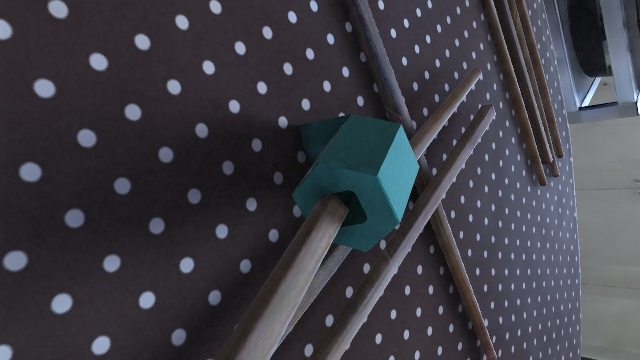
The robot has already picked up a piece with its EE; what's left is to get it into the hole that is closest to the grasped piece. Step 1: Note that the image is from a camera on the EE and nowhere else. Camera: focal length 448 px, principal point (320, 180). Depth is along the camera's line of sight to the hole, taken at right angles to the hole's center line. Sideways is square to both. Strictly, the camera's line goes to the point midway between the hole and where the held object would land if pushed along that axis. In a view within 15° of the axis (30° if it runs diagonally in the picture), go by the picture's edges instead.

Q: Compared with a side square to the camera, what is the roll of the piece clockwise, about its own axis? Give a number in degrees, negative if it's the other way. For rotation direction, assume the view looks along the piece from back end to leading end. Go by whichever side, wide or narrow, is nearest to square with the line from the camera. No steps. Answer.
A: 23
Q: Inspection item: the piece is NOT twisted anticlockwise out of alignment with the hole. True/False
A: False
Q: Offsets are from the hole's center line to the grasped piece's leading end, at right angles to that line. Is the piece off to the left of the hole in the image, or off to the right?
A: It's off to the left.
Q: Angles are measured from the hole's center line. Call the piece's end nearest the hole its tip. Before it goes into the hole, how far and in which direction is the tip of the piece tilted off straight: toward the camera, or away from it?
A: 4° away from the camera
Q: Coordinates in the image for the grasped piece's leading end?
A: (333, 205)
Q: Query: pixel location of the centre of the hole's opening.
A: (343, 209)
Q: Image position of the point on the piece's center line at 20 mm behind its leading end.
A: (303, 256)
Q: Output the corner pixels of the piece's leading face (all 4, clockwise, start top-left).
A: (315, 201), (334, 190), (351, 210), (332, 220)
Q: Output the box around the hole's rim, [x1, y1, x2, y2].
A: [317, 188, 370, 228]
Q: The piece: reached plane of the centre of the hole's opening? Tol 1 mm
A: Yes
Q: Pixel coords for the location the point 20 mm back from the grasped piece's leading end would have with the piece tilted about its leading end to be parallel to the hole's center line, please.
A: (301, 261)
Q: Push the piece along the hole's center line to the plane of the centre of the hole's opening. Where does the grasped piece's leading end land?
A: (333, 205)
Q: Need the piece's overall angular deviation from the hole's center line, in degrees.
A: 4°
